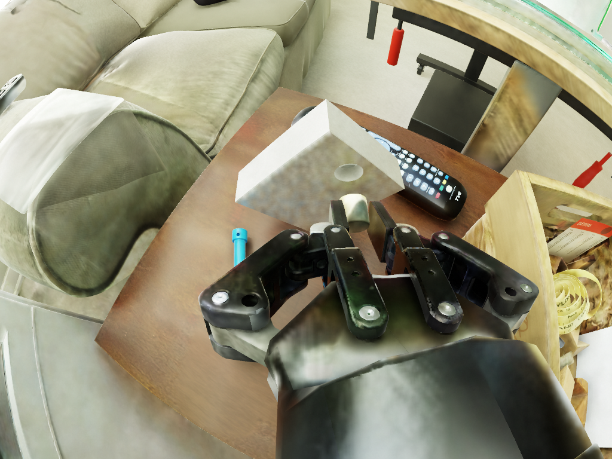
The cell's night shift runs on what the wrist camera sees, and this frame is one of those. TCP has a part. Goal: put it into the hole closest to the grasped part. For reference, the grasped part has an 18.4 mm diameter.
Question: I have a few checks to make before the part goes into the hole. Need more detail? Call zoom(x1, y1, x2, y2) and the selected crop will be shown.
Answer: zoom(300, 140, 420, 260)
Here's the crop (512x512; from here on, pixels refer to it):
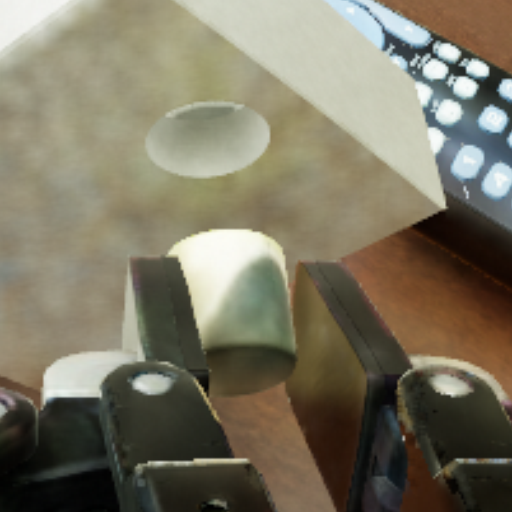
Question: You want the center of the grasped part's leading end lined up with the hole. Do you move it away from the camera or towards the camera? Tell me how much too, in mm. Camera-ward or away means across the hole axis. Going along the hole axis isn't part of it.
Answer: towards, 6.7 mm
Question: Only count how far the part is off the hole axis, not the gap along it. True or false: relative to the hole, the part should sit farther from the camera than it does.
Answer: False
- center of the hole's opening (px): x=208, y=140
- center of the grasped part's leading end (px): x=222, y=257
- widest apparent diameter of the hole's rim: 125 px
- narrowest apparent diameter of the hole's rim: 75 px
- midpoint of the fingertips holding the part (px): x=232, y=321
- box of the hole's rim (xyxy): [145, 101, 270, 177]
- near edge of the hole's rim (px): x=202, y=101
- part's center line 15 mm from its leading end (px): x=232, y=345
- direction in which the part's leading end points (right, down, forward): [-0.02, -0.91, 0.42]
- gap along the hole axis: 17.2 mm
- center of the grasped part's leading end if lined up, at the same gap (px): x=219, y=233
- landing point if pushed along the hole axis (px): x=211, y=165
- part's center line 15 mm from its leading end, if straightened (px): x=232, y=344
